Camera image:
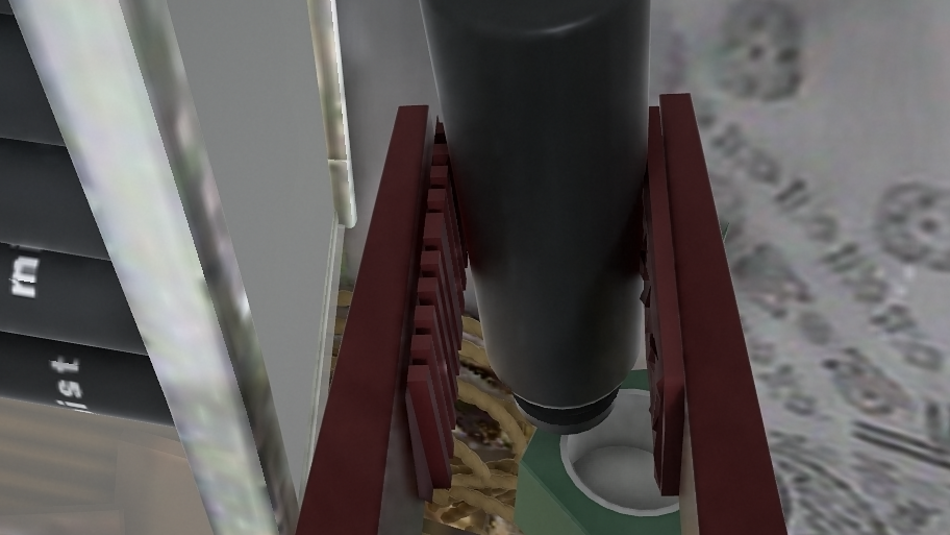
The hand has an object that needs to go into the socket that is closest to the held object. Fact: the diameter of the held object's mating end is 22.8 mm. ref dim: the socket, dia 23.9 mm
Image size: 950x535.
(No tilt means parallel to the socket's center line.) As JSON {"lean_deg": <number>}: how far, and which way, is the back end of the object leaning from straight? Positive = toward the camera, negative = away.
{"lean_deg": 10}
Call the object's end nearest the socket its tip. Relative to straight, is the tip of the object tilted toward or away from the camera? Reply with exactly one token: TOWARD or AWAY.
AWAY
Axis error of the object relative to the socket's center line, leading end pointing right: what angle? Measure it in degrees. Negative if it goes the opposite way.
6
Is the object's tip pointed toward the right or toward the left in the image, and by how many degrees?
Toward the right, 6°
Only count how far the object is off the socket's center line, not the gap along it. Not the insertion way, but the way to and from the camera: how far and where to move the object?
3.0 mm farther from the camera
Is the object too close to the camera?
Yes.
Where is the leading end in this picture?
[566, 390]
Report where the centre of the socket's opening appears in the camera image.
[637, 449]
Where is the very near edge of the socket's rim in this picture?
[627, 508]
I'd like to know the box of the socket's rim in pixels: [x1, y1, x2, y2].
[567, 394, 706, 509]
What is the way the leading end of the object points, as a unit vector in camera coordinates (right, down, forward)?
[0.08, 0.56, 0.82]
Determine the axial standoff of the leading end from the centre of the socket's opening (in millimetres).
15.9
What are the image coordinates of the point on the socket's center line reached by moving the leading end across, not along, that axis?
[650, 391]
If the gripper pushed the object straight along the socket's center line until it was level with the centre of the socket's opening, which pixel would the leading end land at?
[558, 448]
